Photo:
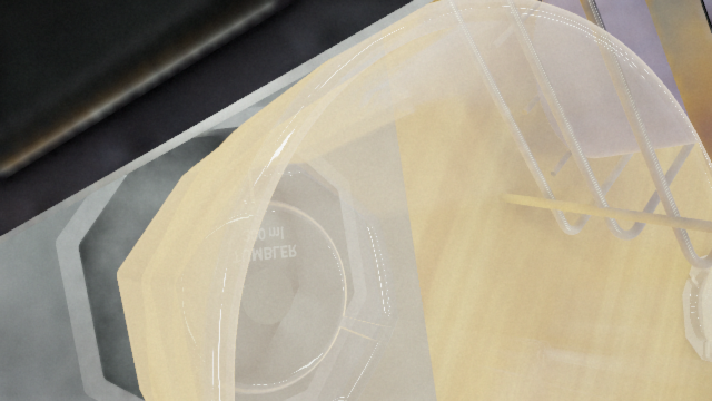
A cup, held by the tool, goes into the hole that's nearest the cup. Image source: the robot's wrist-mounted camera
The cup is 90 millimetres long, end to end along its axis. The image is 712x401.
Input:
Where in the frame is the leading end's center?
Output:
[262, 295]
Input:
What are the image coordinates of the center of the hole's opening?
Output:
[235, 272]
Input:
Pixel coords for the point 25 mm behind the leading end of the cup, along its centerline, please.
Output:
[308, 303]
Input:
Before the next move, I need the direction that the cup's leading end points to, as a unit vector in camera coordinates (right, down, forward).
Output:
[-0.50, 0.06, 0.86]
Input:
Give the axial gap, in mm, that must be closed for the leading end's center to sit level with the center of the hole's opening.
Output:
7.4 mm
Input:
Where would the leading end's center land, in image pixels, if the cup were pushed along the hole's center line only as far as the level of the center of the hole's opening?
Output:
[246, 293]
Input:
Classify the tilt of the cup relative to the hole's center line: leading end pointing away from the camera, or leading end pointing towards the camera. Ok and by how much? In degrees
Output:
9 degrees away
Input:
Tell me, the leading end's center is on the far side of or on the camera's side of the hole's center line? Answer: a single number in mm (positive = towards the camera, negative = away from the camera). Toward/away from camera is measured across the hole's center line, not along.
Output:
-3.6
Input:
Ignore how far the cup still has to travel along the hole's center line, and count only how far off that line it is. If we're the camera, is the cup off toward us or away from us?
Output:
away from us
